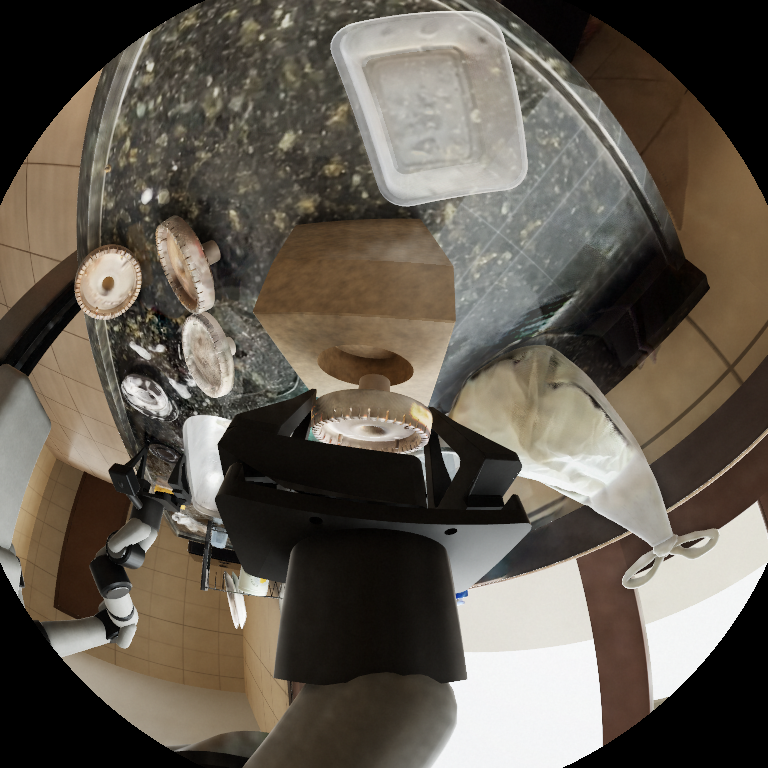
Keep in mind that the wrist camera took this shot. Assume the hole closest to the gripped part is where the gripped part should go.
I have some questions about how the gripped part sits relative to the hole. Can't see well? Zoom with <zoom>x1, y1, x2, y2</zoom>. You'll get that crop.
<zoom>270, 290, 460, 480</zoom>
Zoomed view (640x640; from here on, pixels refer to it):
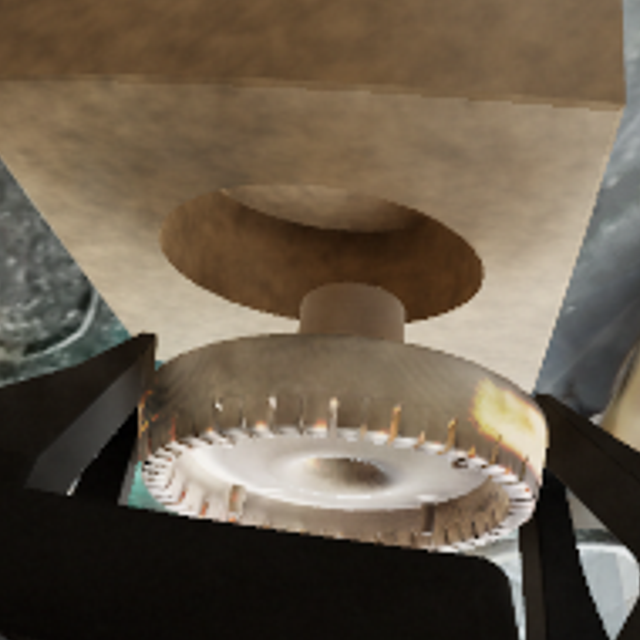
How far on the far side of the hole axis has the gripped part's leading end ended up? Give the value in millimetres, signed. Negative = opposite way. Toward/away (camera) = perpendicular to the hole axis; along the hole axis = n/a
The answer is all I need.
0.9
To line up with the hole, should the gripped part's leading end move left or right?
Left
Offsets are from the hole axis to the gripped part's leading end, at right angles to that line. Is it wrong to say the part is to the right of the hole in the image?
No
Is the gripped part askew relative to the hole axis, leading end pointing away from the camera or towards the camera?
Away
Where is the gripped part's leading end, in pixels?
(353, 307)
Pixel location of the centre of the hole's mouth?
(320, 265)
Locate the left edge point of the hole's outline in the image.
(159, 244)
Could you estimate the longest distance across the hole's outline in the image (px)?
328 px
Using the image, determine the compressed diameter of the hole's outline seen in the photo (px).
135 px
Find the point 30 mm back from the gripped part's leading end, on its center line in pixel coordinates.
(339, 460)
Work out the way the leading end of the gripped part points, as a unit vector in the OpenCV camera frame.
[0.06, -0.87, 0.49]
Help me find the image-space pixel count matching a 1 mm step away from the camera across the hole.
2.2
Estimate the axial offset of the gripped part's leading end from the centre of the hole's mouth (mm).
7.2 mm
